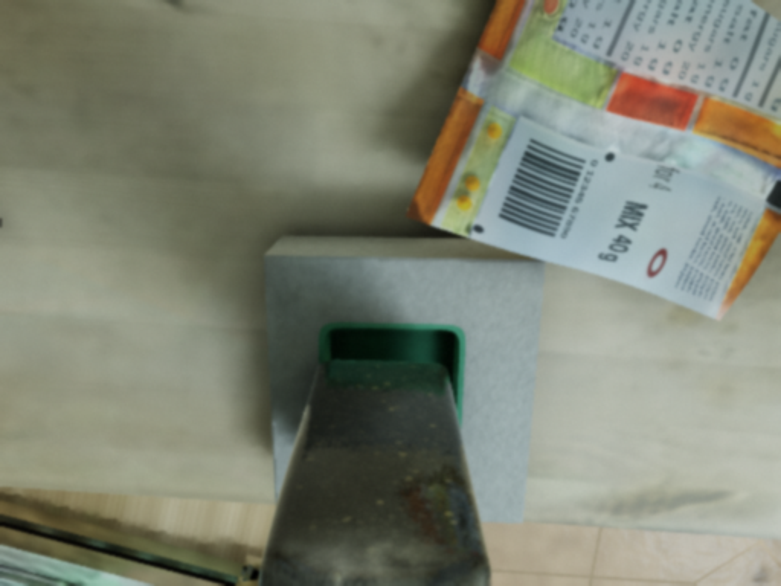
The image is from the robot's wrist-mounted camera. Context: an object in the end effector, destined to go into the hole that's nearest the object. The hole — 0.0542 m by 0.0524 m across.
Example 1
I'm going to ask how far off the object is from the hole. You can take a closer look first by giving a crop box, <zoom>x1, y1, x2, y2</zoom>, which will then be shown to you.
<zoom>250, 226, 610, 586</zoom>
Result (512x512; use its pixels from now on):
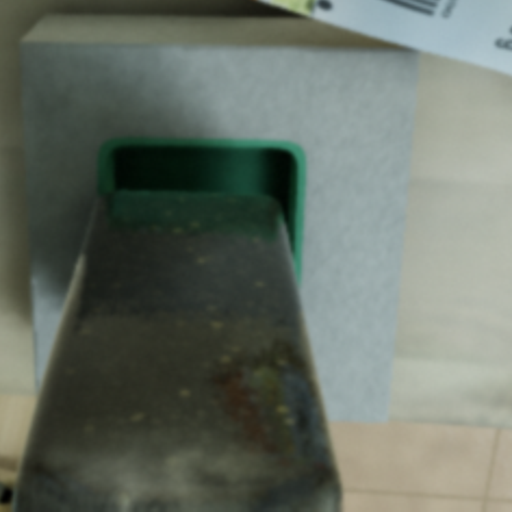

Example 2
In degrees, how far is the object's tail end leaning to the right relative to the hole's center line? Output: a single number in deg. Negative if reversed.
0.9

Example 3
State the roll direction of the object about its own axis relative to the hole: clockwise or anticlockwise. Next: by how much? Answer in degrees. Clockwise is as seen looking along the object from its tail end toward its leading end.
0.9 deg clockwise

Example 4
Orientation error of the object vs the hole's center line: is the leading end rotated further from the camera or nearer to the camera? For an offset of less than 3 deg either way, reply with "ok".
ok

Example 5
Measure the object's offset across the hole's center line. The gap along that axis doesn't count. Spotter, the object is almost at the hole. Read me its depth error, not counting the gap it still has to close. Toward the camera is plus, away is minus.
-12.2 mm

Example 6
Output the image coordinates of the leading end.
(186, 271)

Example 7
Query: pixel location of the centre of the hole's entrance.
(200, 232)

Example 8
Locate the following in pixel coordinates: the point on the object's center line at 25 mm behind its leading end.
(185, 316)

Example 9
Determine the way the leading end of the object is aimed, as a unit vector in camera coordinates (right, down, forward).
[0.00, -0.28, 0.96]

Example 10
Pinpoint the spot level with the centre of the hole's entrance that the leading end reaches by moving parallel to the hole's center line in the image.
(186, 269)

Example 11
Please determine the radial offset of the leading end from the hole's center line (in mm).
12.6
